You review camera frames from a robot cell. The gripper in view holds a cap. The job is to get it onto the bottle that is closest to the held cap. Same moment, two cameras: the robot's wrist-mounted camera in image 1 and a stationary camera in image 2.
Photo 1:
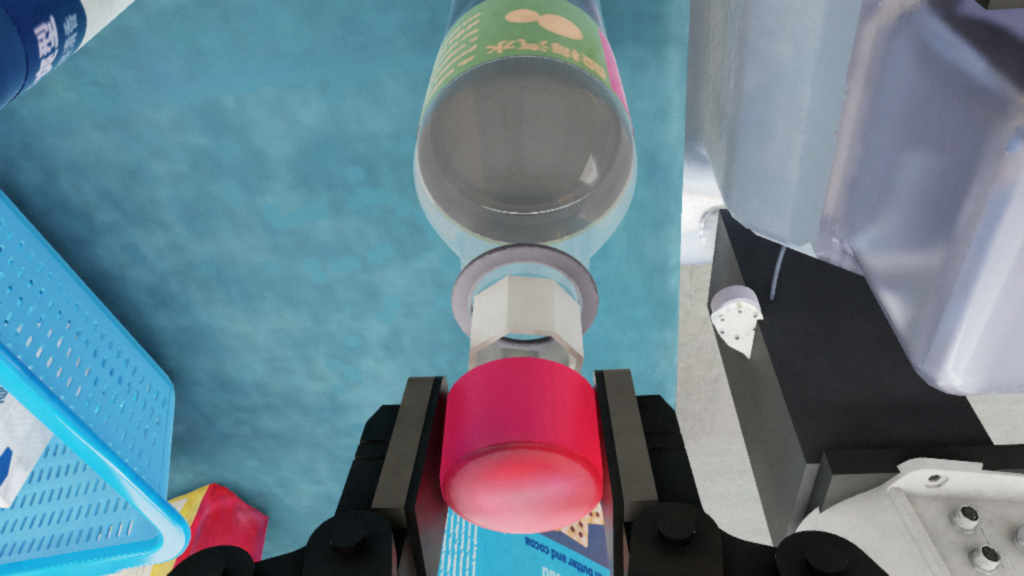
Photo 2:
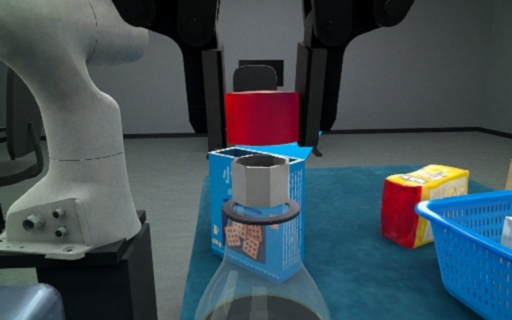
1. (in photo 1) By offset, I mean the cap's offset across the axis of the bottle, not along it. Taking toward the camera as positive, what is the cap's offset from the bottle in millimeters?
-2 mm
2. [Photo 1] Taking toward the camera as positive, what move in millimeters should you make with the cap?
2 mm
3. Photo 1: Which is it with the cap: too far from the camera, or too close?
Too far from the camera, 2 mm.
